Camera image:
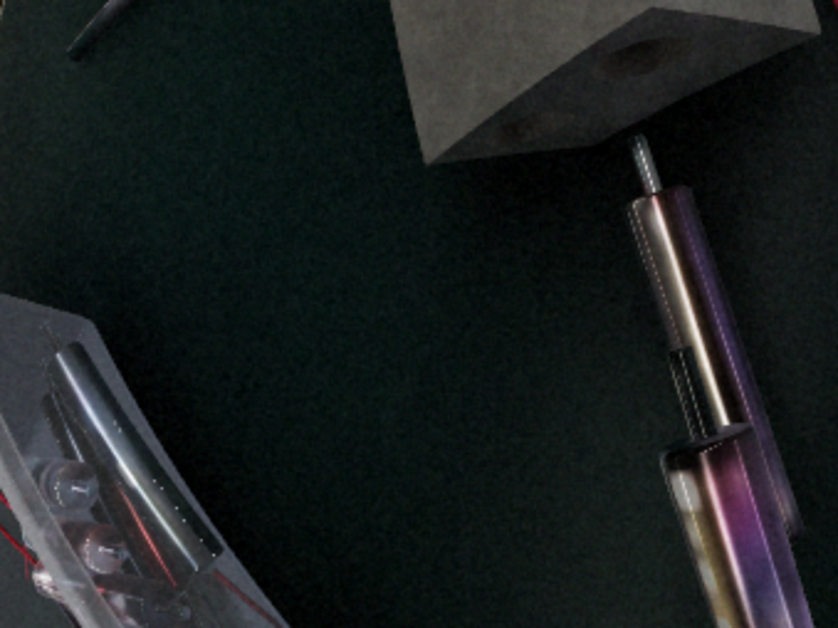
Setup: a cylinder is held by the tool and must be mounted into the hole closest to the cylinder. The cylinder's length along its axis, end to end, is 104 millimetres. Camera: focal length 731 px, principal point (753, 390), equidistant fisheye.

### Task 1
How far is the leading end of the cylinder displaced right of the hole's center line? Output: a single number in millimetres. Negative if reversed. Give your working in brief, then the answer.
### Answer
Leading end at (678, 348), hole at (643, 58)
Gap along the axis ≈ 33.6 mm
Pushed straight in, it lands at (597, 62)
Its miss has a component of 44.9 px left
Scale that way ≈ 8.79 px/mm
Offset = 44.9 / 8.79 = 5.1 mm
So: -5.1
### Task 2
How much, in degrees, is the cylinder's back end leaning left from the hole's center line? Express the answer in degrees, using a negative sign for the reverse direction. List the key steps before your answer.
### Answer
Leading end at (678, 348)
30 mm back along its center line: (756, 595)
If it were straight, that would be at (752, 589)
The difference has a component of 2.1 px right
At about 8.45 px/mm, that's 2.1 / 8.45 = 0.2 mm
Its back end leans asin(0.2 / 30) = 0° that way
So: 0
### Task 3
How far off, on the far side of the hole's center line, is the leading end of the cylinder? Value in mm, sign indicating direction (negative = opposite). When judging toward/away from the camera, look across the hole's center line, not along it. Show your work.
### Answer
Leading end at (678, 348), hole at (643, 58)
Gap along the axis ≈ 33.6 mm
Pushed straight in, it lands at (597, 62)
Its miss has a component of 9.6 px closer to the camera
Scale that way ≈ 2.62 px/mm
Offset = 9.6 / 2.62 = 3.7 mm
So: -3.7
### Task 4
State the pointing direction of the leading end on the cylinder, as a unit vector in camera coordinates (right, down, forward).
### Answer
[-0.28, -0.95, -0.10]
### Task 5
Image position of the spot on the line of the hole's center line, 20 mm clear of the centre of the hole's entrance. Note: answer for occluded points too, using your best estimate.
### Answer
(688, 219)
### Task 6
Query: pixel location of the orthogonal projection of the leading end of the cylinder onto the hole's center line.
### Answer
(721, 332)
